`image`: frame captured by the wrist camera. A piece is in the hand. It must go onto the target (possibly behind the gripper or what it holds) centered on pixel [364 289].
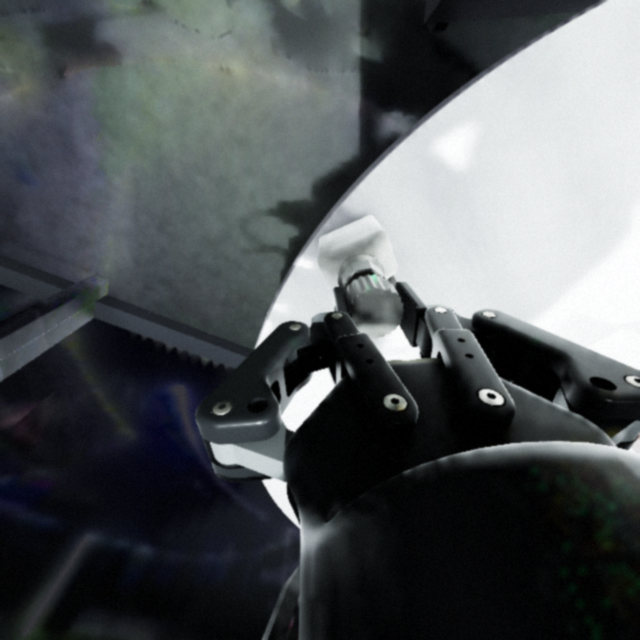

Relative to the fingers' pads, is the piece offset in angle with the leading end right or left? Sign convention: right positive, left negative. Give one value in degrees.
-1
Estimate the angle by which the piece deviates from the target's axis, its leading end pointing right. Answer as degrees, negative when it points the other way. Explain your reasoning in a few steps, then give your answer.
Leading end at [368, 300]
10 mm back along its center line: [372, 307]
If it were straight, that would be at [370, 308]
The difference has a component of 1.2 px right
At about 1.78 px/mm, that's 1.2 / 1.78 = 0.7 mm
Its back end leans asin(0.7 / 10) = 4° that way, so its leading end points left
Answer: -4
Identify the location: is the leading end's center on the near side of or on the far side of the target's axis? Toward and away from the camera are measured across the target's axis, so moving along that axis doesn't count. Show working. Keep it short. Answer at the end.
Leading end at [368, 300], target at [364, 289]
Gap along the axis ≈ 7.5 mm
Pushed straight on, it lands at [367, 295]
Its miss has a component of 6.3 px to the far side
Scale that way ≈ 1.46 px/mm
Offset = 6.3 / 1.46 = 4.3 mm
Answer: far side
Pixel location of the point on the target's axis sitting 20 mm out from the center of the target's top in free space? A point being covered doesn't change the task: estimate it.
[368, 303]
